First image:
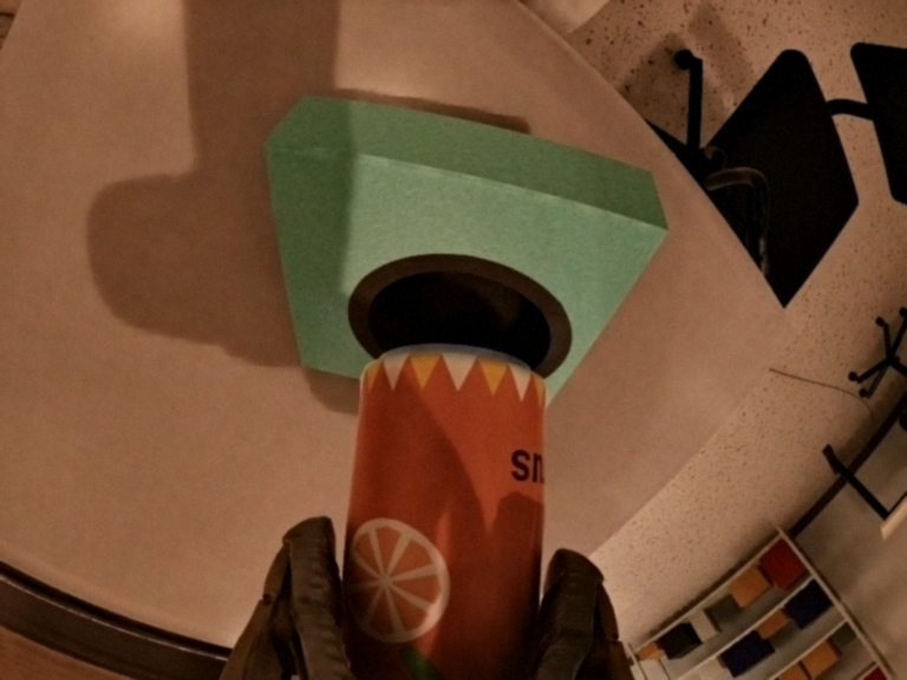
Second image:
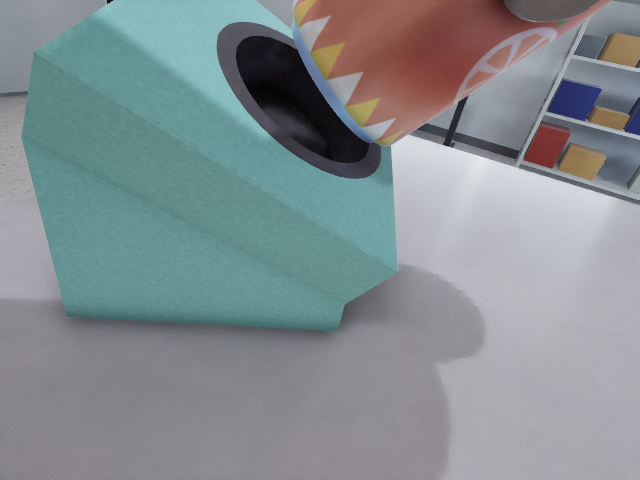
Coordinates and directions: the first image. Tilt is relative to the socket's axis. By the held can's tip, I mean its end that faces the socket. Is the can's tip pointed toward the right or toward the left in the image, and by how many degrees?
Toward the left, 6°
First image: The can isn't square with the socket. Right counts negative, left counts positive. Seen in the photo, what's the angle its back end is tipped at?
-6°
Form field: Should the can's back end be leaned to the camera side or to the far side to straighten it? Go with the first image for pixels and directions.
The back end should be leaned 15° to the camera side.
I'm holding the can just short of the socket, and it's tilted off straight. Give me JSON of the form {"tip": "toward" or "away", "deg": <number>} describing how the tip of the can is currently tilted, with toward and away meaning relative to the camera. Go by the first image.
{"tip": "toward", "deg": 15}
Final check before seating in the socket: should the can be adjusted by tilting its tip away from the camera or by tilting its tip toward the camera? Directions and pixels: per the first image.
It should be adjusted by tilting its tip 15° away from the camera.
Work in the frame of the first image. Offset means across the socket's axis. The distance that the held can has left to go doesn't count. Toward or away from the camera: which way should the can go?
Toward the camera
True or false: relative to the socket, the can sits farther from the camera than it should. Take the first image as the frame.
True
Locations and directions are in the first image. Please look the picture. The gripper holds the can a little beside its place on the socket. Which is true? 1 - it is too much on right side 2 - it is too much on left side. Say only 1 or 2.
1
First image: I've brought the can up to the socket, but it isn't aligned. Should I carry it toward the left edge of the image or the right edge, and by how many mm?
The left edge, 0.7 mm
